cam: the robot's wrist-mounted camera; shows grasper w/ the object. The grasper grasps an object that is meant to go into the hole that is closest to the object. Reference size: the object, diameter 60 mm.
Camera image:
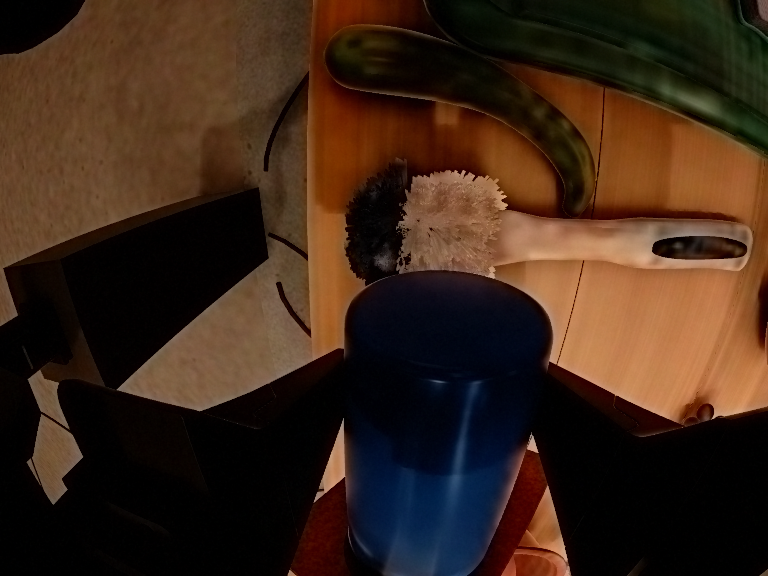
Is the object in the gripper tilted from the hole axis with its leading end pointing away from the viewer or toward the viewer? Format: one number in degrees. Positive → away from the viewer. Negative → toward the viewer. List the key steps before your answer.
Leading end at [420, 527]
50 mm back along its center line: [432, 457]
If it were straight, that would be at [428, 451]
The difference has a component of 5.9 px toward the viewer
At about 2.21 px/mm, that's 5.9 / 2.21 = 2.7 mm
Its tail end leans asin(2.7 / 50) = 3° that way, so its leading end points away from the viewer
Answer: 3
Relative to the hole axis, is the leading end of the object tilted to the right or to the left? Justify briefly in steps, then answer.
Leading end at [420, 527]
50 mm back along its center line: [432, 457]
If it were straight, that would be at [428, 451]
The difference has a component of 4.2 px to the right
At about 3.08 px/mm, that's 4.2 / 3.08 = 1.4 mm
Its tail end leans asin(1.4 / 50) = 2° that way, so its leading end points to the left
Answer: Left
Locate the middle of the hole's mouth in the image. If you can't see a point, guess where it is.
[411, 544]
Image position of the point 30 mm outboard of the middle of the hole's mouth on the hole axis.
[414, 511]
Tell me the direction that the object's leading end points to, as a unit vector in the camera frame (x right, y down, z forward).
[-0.01, 0.91, 0.42]
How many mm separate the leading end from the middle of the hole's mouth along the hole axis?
16.8 mm
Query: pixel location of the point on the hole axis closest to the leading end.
[413, 527]
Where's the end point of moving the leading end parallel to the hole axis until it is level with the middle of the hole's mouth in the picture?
[418, 544]
